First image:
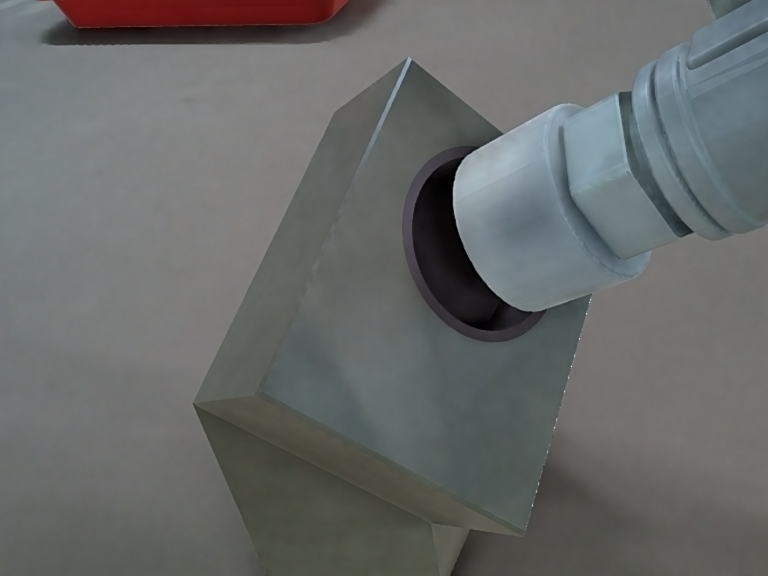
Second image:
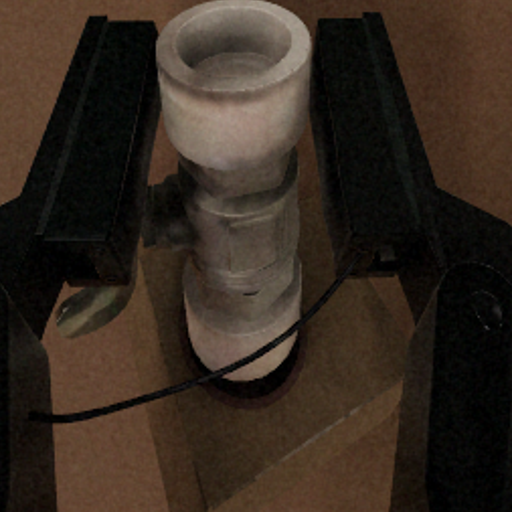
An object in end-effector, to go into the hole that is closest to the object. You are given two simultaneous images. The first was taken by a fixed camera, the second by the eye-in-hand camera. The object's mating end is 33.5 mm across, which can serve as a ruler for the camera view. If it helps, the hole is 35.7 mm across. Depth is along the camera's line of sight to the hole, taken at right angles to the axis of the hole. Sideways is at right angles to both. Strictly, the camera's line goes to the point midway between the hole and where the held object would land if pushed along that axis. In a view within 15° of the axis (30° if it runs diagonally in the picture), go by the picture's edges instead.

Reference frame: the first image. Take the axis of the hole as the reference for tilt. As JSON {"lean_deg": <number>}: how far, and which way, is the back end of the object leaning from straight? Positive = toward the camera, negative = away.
{"lean_deg": -14}

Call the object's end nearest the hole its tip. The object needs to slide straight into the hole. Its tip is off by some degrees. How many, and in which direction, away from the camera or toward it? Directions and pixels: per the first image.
14 degrees, toward the camera.

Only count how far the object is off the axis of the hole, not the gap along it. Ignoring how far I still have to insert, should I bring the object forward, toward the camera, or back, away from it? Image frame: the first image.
I should bring it forward.

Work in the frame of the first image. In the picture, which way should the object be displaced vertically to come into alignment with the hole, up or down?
Down

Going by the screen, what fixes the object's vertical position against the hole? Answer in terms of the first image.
Bring it lower

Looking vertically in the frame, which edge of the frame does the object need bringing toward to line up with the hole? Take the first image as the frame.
The bottom edge

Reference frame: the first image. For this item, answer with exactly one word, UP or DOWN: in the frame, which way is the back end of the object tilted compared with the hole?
UP

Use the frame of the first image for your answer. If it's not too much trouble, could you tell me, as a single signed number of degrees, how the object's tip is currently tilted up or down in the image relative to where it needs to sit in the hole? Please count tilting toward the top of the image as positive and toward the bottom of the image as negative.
-4°
